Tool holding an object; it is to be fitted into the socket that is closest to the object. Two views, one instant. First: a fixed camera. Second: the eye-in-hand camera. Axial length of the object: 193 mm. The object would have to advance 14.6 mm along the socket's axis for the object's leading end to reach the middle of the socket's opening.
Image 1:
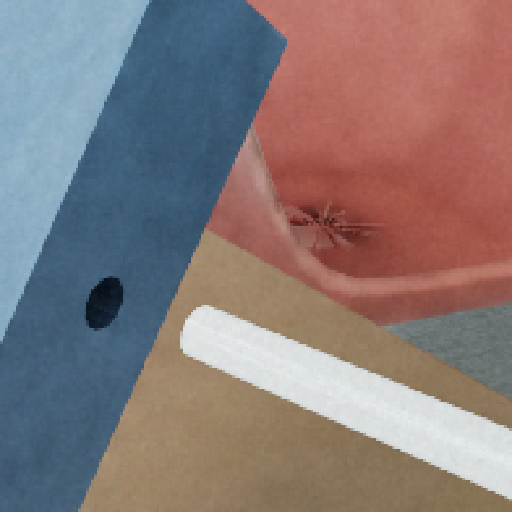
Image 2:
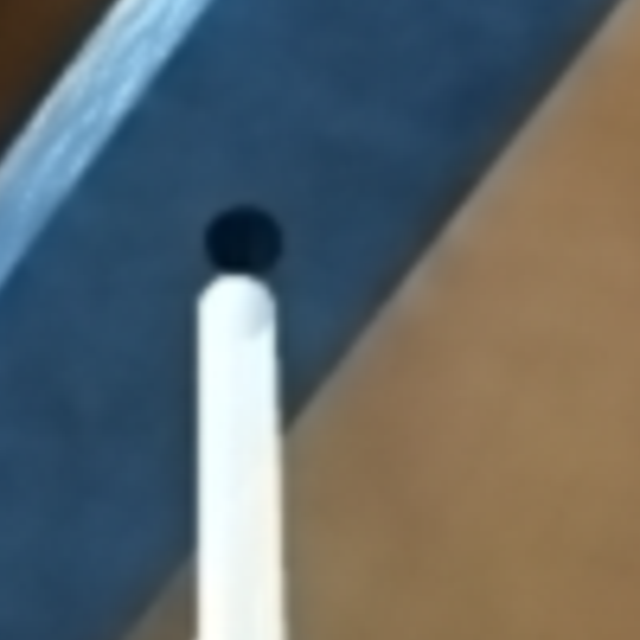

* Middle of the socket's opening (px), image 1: (104, 303)
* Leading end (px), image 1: (198, 330)
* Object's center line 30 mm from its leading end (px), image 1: (443, 435)
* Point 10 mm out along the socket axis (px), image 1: (169, 332)
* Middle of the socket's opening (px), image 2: (243, 241)
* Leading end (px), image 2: (237, 309)
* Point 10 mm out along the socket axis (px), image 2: (245, 304)
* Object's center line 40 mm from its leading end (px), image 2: (240, 604)
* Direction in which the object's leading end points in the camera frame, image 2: [0.03, -0.29, 0.96]
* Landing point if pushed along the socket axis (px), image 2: (234, 217)
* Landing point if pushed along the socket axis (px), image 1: (100, 287)
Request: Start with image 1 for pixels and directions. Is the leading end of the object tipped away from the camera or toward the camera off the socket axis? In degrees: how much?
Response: Away, 1 degree
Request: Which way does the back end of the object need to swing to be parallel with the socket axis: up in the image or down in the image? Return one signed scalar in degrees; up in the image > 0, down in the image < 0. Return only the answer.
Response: -1
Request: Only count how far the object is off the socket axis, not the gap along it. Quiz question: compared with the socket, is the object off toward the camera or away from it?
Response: Toward it
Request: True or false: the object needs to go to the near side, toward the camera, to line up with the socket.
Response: False
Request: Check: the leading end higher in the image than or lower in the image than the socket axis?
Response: Higher
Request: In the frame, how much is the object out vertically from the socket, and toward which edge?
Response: 1 mm, toward the top edge
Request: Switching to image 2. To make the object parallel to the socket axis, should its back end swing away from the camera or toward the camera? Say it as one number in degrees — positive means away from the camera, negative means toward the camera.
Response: 1
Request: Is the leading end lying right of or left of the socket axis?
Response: Left
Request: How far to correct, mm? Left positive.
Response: -1 mm
